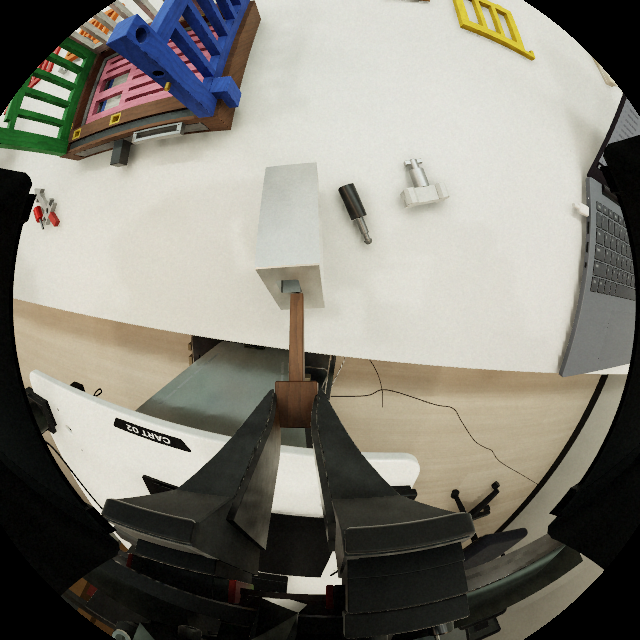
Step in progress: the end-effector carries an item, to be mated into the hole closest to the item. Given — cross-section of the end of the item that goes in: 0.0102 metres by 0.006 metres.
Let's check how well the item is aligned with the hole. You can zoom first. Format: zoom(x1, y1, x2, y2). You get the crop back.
zoom(220, 280, 330, 390)
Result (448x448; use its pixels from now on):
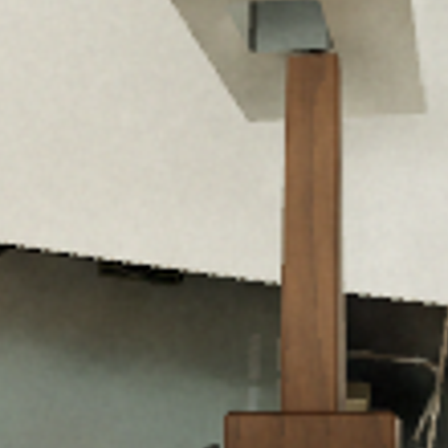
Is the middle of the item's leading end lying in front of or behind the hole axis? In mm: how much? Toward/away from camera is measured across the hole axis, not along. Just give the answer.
behind, 7.9 mm
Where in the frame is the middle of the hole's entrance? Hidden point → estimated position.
(281, 26)
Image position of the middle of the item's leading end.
(314, 60)
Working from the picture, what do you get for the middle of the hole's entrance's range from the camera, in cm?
11.6 cm
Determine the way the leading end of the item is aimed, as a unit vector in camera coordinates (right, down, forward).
[-0.02, -0.96, 0.27]
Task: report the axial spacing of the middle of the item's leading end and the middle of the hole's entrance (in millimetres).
0.9 mm
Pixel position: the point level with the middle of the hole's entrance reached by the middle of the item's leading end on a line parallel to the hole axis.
(314, 53)
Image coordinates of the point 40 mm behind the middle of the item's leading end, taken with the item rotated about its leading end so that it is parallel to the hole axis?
(318, 412)
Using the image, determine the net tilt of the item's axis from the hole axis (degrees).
1°
